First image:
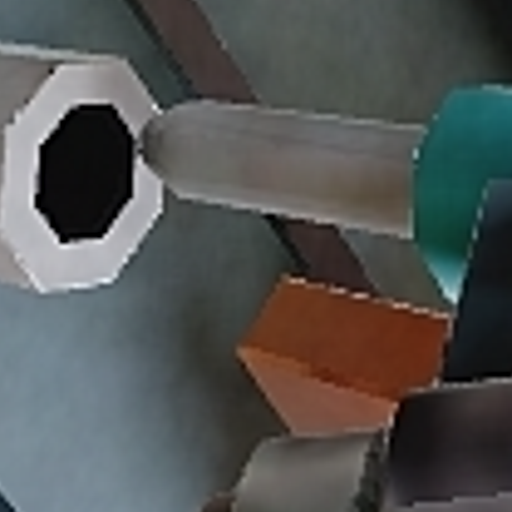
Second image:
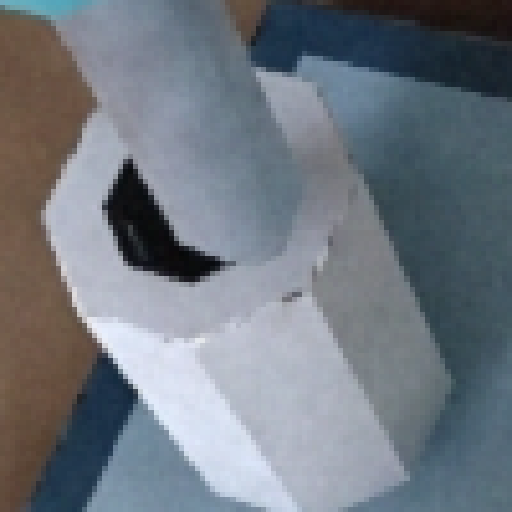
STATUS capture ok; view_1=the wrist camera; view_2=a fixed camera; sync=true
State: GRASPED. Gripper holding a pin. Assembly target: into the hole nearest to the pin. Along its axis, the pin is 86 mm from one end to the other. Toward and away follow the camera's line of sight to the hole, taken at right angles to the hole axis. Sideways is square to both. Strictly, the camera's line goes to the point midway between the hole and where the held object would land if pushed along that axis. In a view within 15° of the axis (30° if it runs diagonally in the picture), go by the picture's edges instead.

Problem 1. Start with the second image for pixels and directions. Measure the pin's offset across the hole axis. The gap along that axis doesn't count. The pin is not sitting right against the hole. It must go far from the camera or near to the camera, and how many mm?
Far from the camera, by 7 mm.
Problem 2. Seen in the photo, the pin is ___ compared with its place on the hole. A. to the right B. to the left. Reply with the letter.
A
